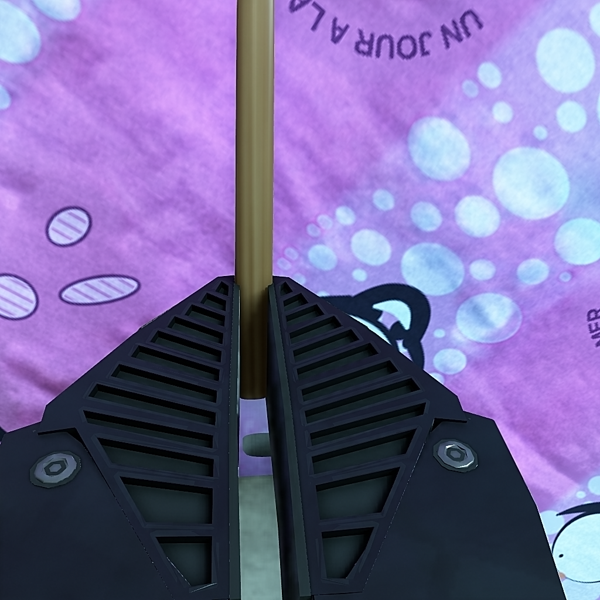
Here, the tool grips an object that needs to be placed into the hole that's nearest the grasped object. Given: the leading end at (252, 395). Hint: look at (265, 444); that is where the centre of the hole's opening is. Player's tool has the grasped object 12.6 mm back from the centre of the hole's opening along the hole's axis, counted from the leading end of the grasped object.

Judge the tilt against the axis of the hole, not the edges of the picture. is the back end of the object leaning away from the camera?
yes

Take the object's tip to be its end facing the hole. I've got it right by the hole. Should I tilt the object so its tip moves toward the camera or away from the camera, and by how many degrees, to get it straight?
Tip away from the camera, 4°

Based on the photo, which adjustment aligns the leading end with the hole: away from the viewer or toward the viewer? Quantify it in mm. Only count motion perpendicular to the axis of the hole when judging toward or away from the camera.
0 mm

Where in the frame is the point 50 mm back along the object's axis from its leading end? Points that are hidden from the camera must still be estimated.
(254, 151)

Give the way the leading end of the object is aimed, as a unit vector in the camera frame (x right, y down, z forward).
[-0.04, 0.93, 0.36]

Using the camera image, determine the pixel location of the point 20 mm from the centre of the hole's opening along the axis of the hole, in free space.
(267, 366)

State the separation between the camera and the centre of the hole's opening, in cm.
12.6 cm

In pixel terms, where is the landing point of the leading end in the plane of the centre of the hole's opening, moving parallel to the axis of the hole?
(252, 443)

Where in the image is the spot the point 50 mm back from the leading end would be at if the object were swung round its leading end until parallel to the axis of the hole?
(253, 154)

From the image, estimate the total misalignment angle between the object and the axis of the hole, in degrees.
4°
